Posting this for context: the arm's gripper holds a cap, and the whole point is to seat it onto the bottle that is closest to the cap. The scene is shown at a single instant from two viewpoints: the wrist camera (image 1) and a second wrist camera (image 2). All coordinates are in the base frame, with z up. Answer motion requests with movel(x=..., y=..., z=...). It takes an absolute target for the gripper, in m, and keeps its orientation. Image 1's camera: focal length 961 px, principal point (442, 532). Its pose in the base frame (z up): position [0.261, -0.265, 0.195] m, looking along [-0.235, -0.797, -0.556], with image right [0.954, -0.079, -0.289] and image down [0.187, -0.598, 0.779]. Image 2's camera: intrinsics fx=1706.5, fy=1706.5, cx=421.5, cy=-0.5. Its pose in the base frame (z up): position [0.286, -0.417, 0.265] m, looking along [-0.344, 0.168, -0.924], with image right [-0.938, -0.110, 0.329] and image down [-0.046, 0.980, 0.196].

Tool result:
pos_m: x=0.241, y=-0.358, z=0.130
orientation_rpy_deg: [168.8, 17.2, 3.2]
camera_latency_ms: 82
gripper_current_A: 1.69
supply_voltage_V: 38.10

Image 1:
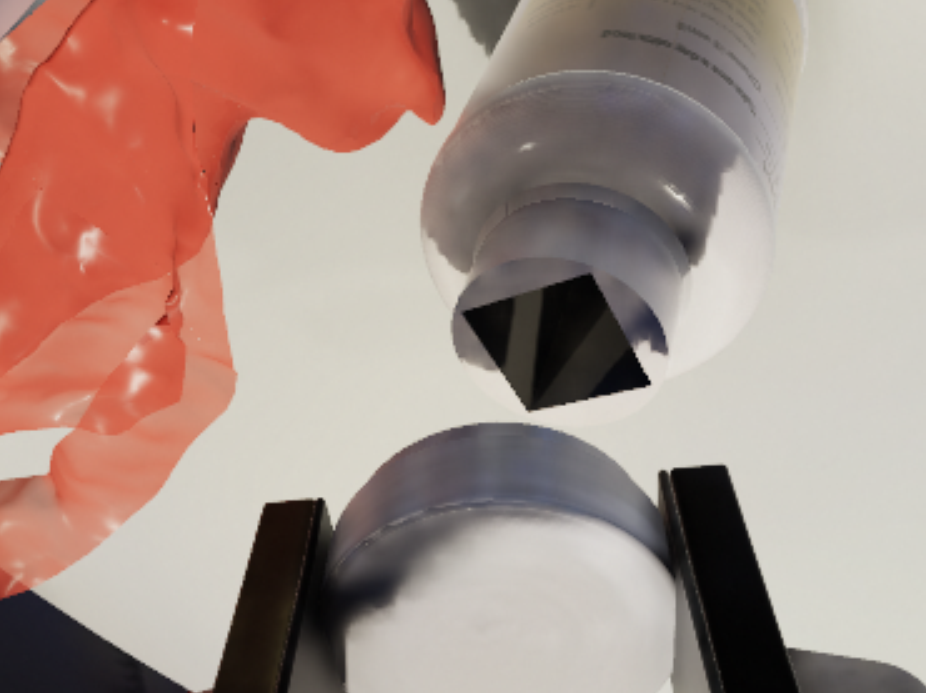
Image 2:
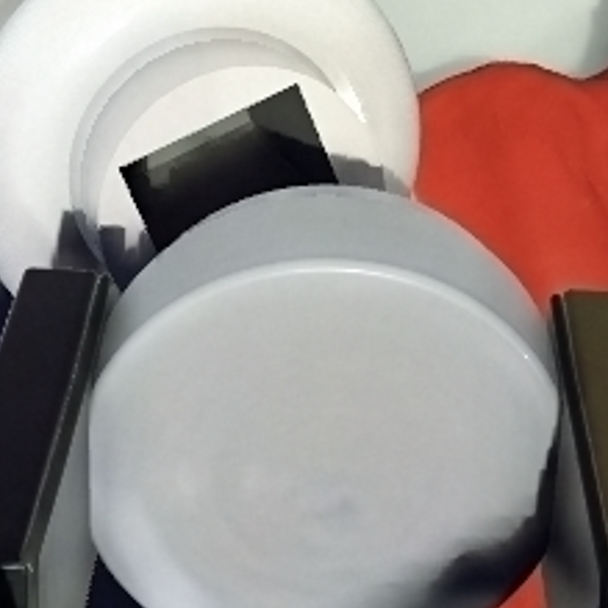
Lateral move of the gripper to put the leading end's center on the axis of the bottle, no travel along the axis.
movel(x=0.240, y=-0.360, z=0.130)
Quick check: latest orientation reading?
[168.8, 17.2, 3.2]
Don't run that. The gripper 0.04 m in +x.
movel(x=0.281, y=-0.358, z=0.130)
